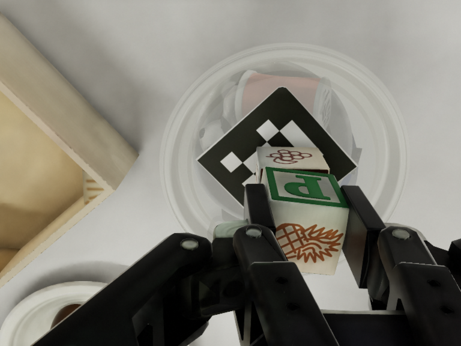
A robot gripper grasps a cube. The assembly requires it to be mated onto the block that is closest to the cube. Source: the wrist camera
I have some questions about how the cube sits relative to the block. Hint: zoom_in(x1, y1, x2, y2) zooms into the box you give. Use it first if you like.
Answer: zoom_in(240, 140, 380, 280)
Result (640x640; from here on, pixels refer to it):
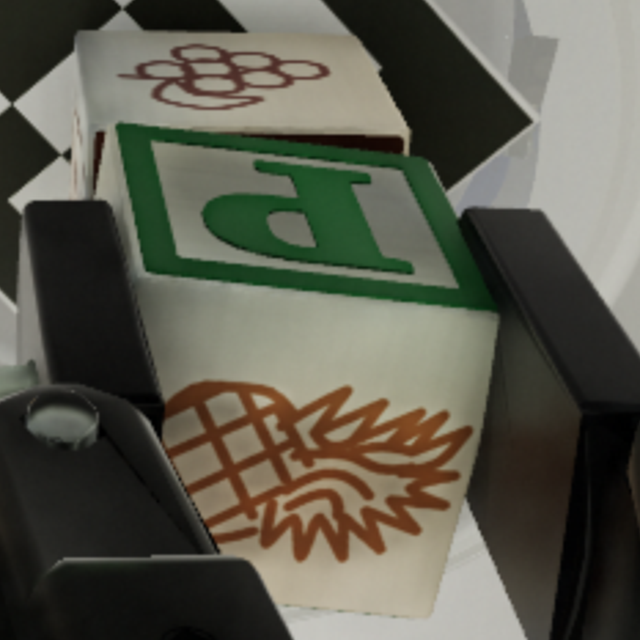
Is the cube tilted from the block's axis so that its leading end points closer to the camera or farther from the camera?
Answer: closer
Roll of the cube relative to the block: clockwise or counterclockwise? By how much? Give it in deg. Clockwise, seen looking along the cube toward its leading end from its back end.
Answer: clockwise, 7 deg
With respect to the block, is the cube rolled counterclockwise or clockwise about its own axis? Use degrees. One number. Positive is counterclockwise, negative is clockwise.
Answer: -7
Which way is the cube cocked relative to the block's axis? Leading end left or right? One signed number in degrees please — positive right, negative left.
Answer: 0
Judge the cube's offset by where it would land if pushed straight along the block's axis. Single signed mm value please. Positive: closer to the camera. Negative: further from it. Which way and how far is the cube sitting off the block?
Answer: 0.6
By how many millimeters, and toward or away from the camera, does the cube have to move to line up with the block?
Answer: 0.6 mm away from the camera.
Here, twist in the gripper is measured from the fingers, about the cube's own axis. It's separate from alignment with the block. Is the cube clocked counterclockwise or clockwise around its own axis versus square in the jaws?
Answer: clockwise
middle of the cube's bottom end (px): (239,280)
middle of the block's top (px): (240,275)
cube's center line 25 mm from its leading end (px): (282,426)
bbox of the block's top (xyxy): [75, 123, 414, 419]
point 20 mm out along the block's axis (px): (267,373)
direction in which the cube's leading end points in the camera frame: [-0.01, -0.41, 0.91]
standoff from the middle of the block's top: 2.3 mm
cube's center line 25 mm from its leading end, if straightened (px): (275,409)
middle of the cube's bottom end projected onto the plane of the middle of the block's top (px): (236,270)
